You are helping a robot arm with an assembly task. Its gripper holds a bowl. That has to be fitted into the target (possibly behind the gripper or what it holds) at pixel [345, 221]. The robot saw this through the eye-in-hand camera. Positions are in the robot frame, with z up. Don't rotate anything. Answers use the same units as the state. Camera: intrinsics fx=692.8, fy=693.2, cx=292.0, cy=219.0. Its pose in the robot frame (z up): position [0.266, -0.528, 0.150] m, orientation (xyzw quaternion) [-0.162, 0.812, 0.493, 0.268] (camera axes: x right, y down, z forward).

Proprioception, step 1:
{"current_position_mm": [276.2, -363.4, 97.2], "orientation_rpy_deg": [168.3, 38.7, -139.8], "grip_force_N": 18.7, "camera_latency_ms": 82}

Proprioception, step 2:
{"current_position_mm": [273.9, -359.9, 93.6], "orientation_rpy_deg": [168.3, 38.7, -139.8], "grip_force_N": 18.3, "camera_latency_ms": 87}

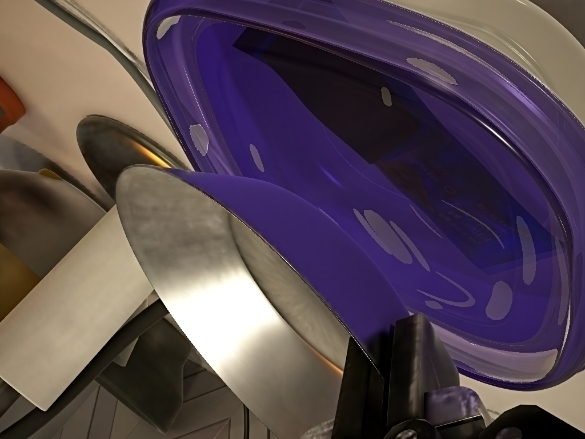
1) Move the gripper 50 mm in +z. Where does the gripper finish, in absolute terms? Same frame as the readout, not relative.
[273.9, -359.9, 143.6]
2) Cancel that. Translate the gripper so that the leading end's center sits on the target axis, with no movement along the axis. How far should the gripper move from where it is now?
[7.3, 0.6, 0.0]
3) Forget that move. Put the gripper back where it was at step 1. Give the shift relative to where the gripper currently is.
[2.3, -3.5, 3.6]
